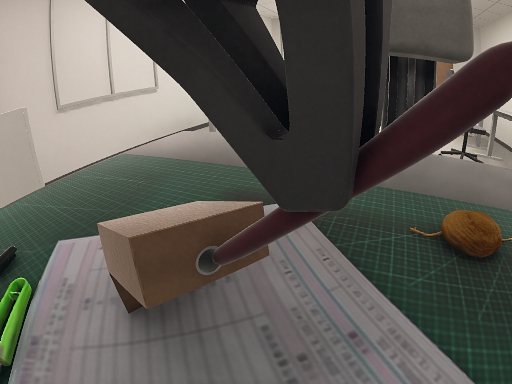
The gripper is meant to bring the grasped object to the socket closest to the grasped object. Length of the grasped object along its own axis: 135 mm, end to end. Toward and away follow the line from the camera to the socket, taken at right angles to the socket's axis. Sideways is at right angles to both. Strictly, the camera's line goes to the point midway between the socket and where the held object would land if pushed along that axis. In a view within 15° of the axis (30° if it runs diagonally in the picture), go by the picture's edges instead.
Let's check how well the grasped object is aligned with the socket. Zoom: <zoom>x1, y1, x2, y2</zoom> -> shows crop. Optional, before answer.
<zoom>180, 210, 290, 320</zoom>
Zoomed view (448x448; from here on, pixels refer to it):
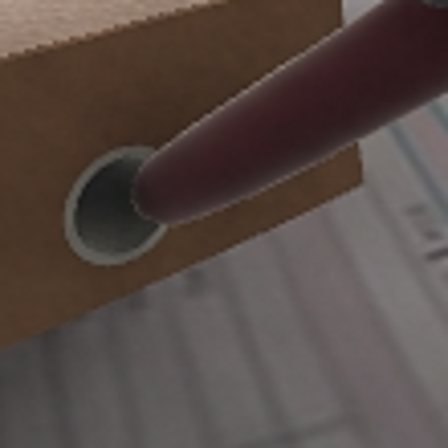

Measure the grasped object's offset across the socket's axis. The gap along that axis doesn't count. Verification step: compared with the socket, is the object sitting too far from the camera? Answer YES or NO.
YES

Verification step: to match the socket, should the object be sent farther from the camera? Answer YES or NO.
NO

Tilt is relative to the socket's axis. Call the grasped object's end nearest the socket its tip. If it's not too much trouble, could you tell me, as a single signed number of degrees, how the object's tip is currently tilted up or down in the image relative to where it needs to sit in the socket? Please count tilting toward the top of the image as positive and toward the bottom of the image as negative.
-19°

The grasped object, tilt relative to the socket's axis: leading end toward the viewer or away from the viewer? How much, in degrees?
19 degrees away

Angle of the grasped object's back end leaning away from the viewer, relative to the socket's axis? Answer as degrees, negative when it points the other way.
-19

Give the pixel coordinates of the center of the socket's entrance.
[123, 205]

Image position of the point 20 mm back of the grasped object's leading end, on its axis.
[268, 132]

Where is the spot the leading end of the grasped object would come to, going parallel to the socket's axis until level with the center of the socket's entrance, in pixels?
[144, 190]

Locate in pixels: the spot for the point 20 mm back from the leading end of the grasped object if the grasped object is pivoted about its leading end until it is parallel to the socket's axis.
[322, 238]
